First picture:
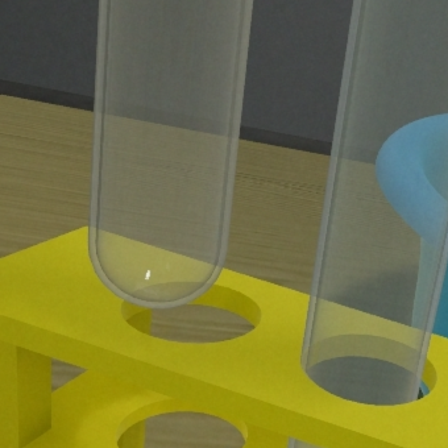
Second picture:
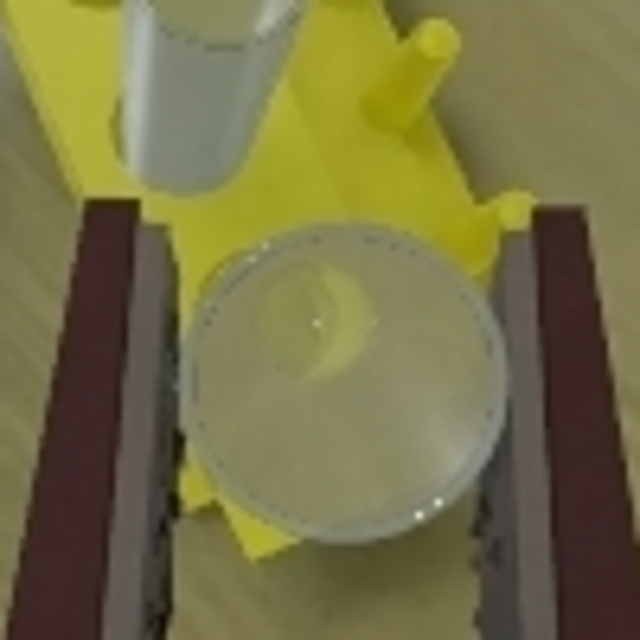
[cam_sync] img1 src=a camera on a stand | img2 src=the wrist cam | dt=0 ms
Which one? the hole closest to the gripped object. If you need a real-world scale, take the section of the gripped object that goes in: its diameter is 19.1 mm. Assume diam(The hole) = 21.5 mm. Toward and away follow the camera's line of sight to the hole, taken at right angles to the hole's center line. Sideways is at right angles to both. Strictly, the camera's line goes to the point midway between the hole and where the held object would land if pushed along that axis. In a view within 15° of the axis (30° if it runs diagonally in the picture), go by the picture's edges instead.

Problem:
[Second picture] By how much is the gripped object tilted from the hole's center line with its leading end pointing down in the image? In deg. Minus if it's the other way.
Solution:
-5
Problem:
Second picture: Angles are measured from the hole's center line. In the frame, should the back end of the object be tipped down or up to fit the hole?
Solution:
up
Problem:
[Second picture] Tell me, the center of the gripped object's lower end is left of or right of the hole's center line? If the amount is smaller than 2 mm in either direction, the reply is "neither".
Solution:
right
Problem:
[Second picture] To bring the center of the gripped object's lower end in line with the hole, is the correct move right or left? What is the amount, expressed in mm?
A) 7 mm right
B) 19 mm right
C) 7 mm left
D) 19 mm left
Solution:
C
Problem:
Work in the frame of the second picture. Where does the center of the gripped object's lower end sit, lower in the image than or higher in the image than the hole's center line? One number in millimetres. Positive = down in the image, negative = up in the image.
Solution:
1
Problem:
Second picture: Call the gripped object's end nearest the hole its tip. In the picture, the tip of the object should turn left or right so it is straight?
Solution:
left
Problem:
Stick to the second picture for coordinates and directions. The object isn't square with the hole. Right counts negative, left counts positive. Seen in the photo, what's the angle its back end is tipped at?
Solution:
4°
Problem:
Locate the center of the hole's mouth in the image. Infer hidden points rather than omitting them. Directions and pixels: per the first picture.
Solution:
(193, 310)
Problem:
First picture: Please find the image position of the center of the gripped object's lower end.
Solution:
(155, 304)
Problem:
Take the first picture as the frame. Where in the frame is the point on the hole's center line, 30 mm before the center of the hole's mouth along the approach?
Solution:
(207, 135)
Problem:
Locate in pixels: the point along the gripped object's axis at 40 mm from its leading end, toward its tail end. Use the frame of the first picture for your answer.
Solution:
(175, 45)
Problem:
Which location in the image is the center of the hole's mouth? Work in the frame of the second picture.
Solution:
(266, 315)
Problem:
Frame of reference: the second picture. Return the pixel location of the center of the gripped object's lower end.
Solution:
(310, 318)
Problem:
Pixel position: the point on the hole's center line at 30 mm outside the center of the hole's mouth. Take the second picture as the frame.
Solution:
(279, 301)
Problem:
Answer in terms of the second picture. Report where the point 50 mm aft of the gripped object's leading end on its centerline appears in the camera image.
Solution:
(314, 326)
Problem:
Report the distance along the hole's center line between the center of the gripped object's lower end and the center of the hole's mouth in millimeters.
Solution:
2 mm
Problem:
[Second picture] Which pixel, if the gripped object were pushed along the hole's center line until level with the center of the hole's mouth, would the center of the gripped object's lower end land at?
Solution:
(309, 319)
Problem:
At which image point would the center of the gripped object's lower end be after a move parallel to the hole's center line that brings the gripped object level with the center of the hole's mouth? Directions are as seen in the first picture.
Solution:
(154, 317)
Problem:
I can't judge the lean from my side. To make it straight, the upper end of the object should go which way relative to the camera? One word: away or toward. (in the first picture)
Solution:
toward
